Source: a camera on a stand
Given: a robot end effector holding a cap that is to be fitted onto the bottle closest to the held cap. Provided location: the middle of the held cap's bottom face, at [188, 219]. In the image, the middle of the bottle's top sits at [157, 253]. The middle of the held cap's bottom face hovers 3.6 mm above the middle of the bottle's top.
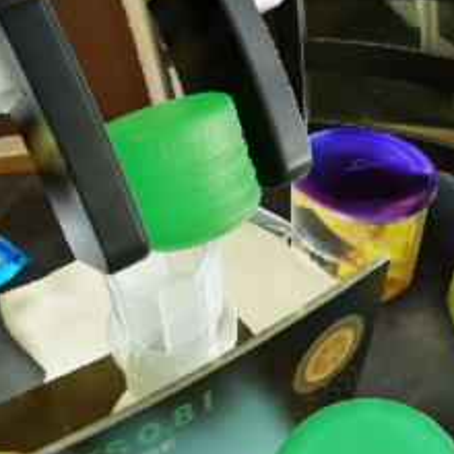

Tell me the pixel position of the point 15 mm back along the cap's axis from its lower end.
[158, 131]

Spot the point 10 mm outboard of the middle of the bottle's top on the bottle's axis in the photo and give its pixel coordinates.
[146, 203]

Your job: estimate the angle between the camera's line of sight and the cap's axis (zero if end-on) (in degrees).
69°

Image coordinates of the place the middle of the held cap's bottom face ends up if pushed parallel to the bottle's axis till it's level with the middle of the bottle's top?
[190, 236]

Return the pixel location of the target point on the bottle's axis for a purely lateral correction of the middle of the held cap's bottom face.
[153, 236]

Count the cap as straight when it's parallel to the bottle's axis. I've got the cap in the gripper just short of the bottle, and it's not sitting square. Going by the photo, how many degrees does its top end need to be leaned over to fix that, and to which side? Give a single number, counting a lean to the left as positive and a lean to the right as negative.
-7°

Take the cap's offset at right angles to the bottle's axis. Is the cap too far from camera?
Yes

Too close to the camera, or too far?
Too far.

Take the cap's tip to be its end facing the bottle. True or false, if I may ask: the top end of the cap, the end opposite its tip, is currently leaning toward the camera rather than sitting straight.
False

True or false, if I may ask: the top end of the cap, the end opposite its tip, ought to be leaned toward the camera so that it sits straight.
True
